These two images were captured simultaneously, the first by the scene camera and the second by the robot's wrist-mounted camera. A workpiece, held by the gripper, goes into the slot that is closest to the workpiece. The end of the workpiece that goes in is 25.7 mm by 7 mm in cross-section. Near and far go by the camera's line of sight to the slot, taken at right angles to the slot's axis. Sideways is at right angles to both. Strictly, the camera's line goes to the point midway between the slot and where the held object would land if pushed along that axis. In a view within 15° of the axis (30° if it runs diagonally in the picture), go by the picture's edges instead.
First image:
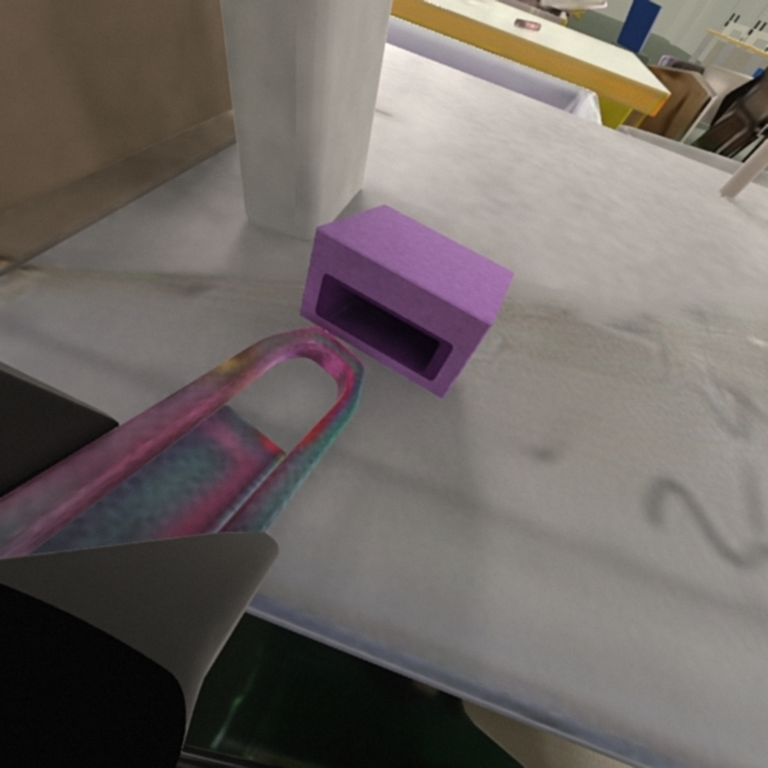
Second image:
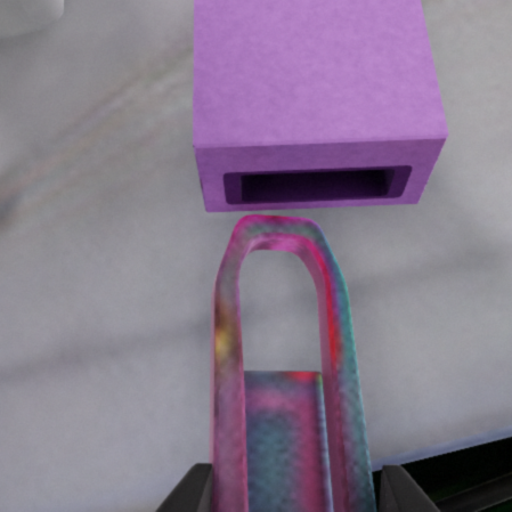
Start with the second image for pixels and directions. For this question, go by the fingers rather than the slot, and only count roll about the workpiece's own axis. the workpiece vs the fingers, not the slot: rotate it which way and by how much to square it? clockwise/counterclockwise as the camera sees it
counterclockwise, 15°
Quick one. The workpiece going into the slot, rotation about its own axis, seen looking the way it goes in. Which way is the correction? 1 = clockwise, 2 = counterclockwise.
2
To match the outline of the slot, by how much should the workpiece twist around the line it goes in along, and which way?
Anticlockwise, 13°.
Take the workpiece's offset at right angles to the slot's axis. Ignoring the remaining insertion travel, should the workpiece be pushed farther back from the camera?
No.
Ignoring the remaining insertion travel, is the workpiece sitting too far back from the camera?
Yes.
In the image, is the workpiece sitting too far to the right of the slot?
No
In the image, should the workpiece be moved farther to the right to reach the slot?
Yes
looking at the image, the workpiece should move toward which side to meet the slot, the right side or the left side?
the right side
